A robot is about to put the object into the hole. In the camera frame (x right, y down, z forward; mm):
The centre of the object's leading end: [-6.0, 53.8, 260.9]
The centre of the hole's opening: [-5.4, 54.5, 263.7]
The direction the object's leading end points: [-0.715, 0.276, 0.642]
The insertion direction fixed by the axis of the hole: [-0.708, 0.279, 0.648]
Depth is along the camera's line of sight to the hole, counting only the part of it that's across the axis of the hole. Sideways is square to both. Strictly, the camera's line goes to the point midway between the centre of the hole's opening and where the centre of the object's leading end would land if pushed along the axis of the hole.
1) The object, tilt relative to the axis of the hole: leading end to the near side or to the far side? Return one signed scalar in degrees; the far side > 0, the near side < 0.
-1
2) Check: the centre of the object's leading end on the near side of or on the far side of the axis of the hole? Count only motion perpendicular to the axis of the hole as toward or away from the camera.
Near side
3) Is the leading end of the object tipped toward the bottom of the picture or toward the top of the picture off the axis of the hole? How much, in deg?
0 degrees
